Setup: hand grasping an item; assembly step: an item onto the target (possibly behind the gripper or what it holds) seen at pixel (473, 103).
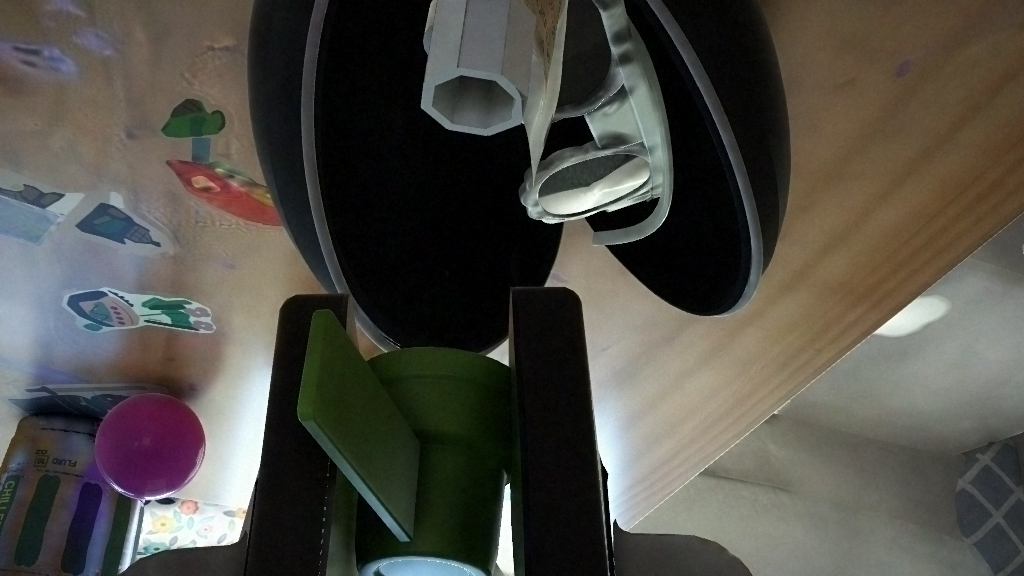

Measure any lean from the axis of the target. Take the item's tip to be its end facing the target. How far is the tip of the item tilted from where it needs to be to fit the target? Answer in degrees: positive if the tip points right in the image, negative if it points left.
-2°
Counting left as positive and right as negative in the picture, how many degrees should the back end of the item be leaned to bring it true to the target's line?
2°
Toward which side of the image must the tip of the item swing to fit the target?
Right
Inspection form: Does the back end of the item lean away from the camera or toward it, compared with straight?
The back end leans 4° toward the camera.
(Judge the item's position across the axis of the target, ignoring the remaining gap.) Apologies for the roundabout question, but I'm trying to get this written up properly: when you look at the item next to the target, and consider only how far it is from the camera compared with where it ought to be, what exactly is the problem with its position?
It's too far from the camera
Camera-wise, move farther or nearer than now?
Nearer
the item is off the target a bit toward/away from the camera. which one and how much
away, 3.4 mm
